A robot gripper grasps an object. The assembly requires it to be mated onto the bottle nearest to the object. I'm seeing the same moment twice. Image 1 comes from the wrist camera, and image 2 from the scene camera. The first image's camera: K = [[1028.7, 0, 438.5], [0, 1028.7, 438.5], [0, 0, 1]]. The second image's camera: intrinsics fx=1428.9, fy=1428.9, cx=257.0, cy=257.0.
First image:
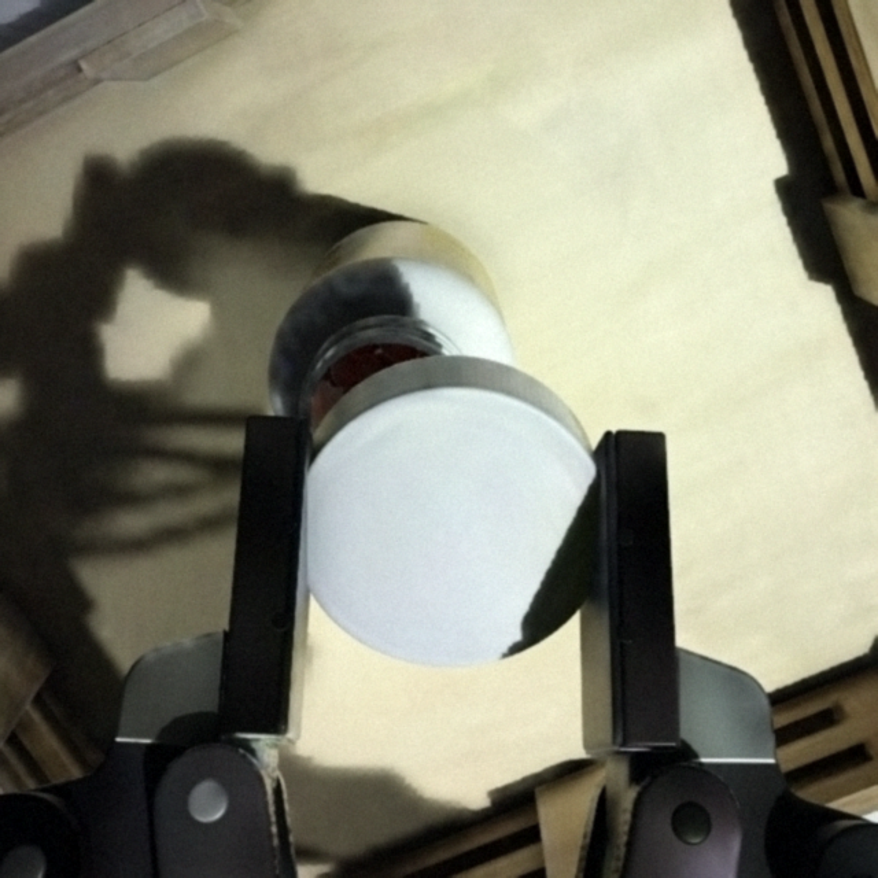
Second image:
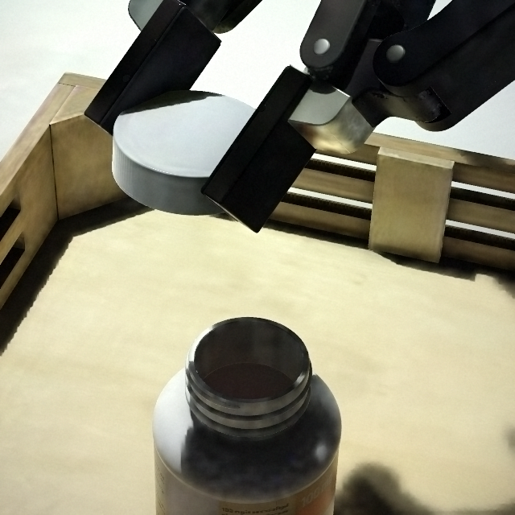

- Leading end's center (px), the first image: (450, 495)
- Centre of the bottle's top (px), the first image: (387, 418)
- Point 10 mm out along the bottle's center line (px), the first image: (385, 434)
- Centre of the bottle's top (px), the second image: (248, 358)
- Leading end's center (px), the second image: (191, 169)
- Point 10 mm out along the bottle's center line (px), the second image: (249, 333)
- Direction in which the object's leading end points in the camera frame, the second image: [-0.07, 0.79, 0.61]
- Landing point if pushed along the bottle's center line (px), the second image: (193, 358)
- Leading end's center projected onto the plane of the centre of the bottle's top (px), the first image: (444, 364)
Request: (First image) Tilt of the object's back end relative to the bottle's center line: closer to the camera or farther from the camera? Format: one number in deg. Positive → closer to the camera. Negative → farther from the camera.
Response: -5
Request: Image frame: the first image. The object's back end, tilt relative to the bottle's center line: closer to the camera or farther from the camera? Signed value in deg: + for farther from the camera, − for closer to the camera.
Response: 5
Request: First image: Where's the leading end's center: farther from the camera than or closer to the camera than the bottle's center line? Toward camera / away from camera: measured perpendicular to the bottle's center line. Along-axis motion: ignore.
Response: Closer
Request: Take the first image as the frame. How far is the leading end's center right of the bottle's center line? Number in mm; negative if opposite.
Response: 11
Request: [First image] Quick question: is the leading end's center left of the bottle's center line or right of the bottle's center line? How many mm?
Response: 11 mm right
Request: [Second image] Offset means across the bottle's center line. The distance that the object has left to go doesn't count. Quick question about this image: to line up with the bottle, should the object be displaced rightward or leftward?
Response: It should be displaced rightward.
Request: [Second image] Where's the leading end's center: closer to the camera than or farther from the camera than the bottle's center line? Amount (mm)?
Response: 0 mm
